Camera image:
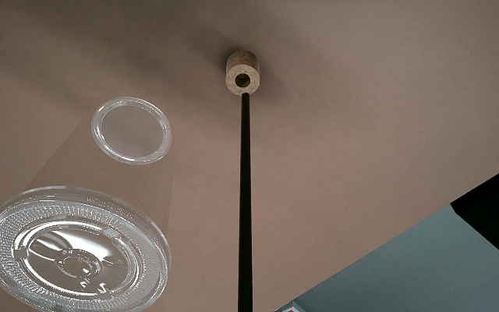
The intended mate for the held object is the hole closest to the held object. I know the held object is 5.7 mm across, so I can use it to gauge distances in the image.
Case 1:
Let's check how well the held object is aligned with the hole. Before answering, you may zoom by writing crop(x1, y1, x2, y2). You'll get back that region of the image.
crop(180, 50, 280, 150)
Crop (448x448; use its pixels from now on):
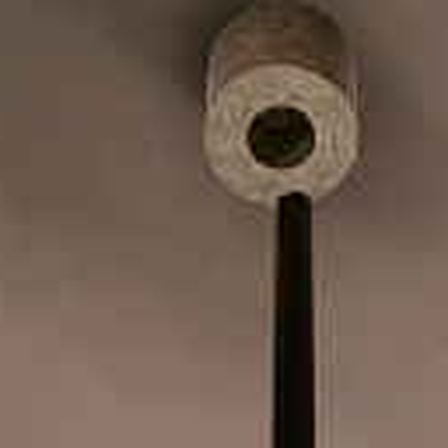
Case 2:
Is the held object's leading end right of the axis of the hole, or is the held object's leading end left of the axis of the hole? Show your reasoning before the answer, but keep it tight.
Leading end at (293,207), hole at (281,138)
Gap along the axis ≈ 15.3 mm
Pushed straight in, it lands at (293,162)
Its miss has a component of 13.1 px right
Scale that way ≈ 6.33 px/mm
Offset = 13.1 / 6.33 = 2.1 mm
=> Right
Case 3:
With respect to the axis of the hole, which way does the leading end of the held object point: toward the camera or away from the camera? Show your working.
Leading end at (293,207)
50 mm back along its center line: (293,398)
If it were straight, that would be at (292,385)
The difference has a component of 12.3 px away from the camera
At about 6.41 px/mm, that's 12.3 / 6.41 = 1.9 mm
Its back end leans asin(1.9 / 50) = 2° that way, so its leading end points toward the camera
=> Toward
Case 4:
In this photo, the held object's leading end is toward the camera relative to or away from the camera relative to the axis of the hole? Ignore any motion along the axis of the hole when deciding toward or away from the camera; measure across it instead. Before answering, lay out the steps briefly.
Leading end at (293,207), hole at (281,138)
Gap along the axis ≈ 15.3 mm
Pushed straight in, it lands at (293,162)
Its miss has a component of 23.8 px away from the camera
Scale that way ≈ 5.78 px/mm
Offset = 23.8 / 5.78 = 4.1 mm
=> Away
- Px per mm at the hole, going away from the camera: 5.8
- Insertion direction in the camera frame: [-0.01, -0.58, 0.81]
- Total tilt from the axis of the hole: 2°
